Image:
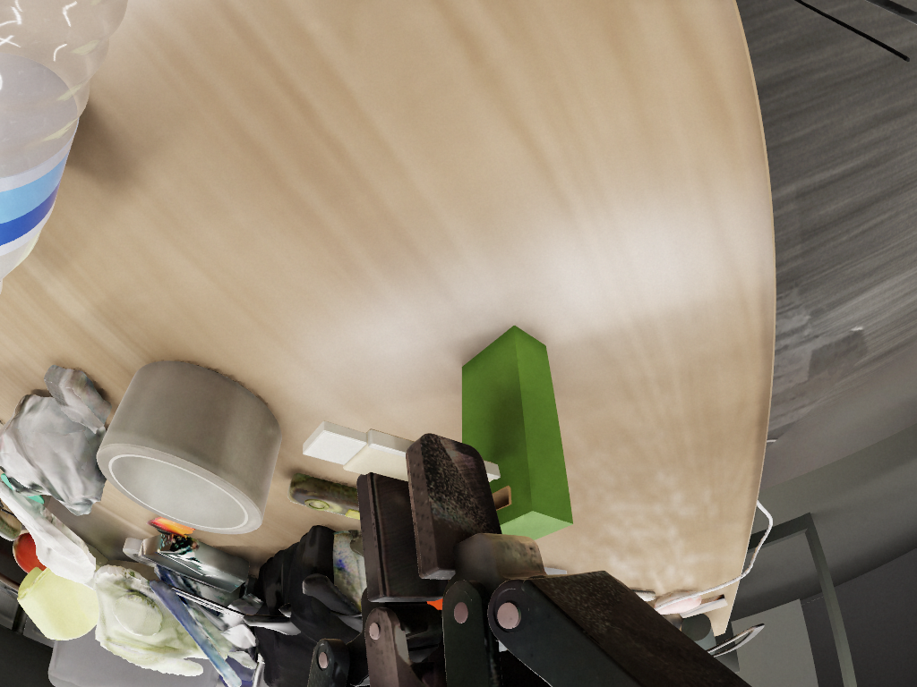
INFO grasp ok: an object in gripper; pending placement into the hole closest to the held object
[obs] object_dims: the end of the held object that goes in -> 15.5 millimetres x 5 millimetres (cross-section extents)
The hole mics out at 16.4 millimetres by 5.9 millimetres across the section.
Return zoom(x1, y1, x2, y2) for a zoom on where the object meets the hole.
zoom(310, 390, 590, 670)
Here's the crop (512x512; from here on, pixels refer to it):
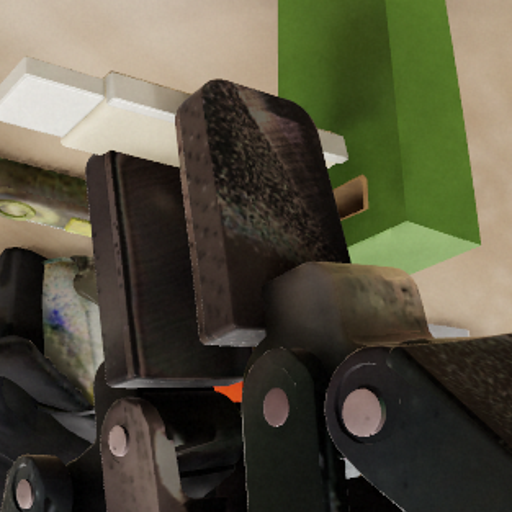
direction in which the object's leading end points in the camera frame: [0.76, 0.34, 0.56]
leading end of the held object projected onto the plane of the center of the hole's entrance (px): (344, 178)

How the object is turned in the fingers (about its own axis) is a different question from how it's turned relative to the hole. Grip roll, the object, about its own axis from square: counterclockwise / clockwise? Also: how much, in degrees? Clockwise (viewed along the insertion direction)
counterclockwise, 1°
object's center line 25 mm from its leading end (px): (192, 138)
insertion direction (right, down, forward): [0.77, 0.45, 0.45]
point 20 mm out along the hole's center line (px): (236, 175)

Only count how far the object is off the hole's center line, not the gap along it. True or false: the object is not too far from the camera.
True

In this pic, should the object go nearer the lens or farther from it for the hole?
Farther

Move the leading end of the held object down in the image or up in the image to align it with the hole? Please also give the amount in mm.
down, 5.9 mm

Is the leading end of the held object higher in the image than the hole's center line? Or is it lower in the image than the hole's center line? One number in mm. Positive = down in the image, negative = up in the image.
-5.9
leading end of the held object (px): (314, 166)
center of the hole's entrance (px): (329, 209)
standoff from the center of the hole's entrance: 6.8 mm

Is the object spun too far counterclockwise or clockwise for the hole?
Counterclockwise

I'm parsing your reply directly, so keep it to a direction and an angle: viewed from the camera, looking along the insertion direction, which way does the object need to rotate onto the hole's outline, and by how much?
clockwise 6°
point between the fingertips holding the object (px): (195, 129)

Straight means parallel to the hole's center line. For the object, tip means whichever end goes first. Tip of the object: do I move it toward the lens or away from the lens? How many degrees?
Toward the lens, 5°
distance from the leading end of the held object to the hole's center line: 6.0 mm
